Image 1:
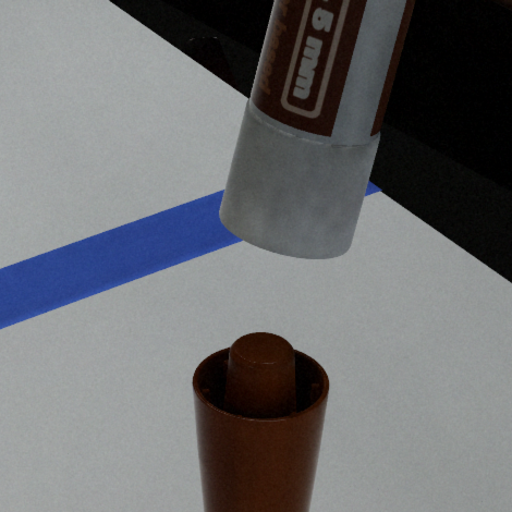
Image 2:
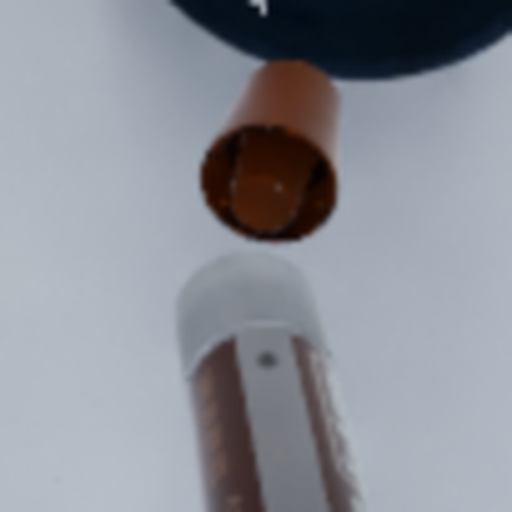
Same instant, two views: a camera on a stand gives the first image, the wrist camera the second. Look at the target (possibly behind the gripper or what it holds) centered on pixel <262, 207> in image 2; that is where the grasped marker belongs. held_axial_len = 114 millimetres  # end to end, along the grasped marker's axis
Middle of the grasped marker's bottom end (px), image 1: (284, 230)
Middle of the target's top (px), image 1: (262, 347)
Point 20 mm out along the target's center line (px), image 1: (266, 222)
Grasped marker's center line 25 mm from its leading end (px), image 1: (330, 54)
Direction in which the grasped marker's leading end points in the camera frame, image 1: [-0.24, 0.88, 0.41]
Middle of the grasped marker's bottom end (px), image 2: (246, 312)
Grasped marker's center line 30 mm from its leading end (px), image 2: (275, 461)
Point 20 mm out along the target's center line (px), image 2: (237, 292)
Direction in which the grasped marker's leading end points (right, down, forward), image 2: [0.00, -0.67, 0.74]
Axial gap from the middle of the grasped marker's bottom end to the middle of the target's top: 20.0 mm
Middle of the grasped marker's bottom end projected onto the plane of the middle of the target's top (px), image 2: (270, 226)
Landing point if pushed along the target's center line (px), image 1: (280, 355)
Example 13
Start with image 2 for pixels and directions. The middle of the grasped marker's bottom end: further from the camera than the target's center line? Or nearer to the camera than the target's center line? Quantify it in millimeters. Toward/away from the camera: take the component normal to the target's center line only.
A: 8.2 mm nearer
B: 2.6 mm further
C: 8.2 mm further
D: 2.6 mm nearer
B
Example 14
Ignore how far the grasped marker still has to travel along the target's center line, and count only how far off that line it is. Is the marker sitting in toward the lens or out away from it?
out
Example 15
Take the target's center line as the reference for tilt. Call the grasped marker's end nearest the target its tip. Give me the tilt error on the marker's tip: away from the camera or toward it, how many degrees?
Away from the camera, 6°
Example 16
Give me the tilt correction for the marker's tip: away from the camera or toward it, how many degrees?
Toward the camera, 6°
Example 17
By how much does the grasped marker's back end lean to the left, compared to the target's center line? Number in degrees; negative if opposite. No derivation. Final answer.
-14
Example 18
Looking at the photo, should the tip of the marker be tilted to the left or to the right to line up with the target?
To the right.
